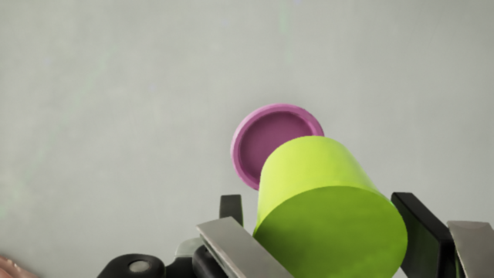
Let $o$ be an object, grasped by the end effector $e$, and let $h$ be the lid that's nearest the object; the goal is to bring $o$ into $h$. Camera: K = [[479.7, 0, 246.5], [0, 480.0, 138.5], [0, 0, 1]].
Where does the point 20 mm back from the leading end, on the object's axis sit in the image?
(318, 203)
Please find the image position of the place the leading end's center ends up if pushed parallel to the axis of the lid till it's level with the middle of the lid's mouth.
(276, 137)
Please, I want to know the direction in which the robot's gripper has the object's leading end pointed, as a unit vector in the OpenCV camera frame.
[-0.06, -0.40, 0.91]
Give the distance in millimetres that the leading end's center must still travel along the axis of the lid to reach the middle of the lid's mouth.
66 mm
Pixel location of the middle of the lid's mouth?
(278, 149)
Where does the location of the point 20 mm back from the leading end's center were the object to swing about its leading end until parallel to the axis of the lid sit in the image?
(323, 193)
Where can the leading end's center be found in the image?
(308, 176)
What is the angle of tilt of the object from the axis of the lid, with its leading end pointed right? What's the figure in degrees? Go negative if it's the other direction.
+4
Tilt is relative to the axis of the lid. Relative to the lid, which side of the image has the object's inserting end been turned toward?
Right
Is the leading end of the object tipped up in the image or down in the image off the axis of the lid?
up
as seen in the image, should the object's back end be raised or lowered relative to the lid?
it should be raised.
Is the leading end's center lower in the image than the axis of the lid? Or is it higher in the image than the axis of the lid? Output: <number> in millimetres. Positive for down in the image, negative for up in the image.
-7
